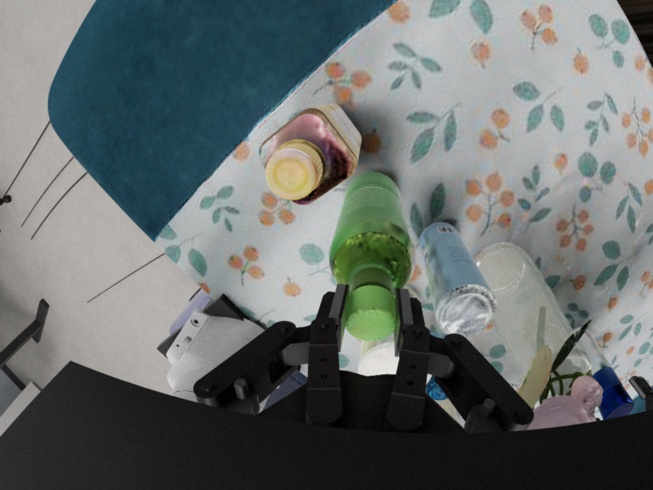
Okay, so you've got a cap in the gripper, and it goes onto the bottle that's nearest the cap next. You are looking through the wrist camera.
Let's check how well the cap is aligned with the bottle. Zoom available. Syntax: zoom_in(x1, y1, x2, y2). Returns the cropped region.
zoom_in(320, 260, 420, 360)
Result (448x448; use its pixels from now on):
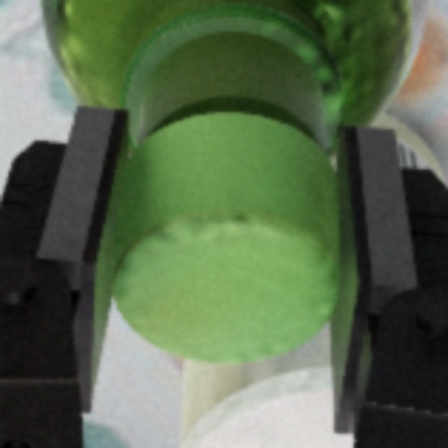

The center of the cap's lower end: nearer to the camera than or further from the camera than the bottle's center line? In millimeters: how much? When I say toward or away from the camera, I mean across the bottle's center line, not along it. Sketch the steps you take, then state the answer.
Leading end at (228, 194), bottle at (231, 179)
Gap along the axis ≈ 2.6 mm
Pushed straight on, it lands at (228, 182)
Its miss has a component of 3.0 px further from the camera
Scale that way ≈ 6.19 px/mm
Offset = 3.0 / 6.19 = 0.5 mm
Answer: Further, 0.5 mm

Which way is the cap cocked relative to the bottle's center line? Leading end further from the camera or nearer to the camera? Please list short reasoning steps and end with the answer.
Leading end at (228, 194)
10 mm back along its center line: (227, 249)
If it were straight, that would be at (227, 239)
The difference has a component of 10.8 px further from the camera
At about 6.3 px/mm, that's 10.8 / 6.3 = 1.7 mm
Its back end leans asin(1.7 / 10) = 10° that way, so its leading end points nearer to the camera
Answer: Nearer

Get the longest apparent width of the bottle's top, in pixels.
195 px

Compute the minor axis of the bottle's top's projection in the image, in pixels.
160 px

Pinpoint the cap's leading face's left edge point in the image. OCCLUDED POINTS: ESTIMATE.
(118, 191)

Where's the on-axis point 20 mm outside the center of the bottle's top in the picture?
(229, 272)

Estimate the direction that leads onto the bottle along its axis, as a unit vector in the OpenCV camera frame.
[0.13, -0.43, 0.90]
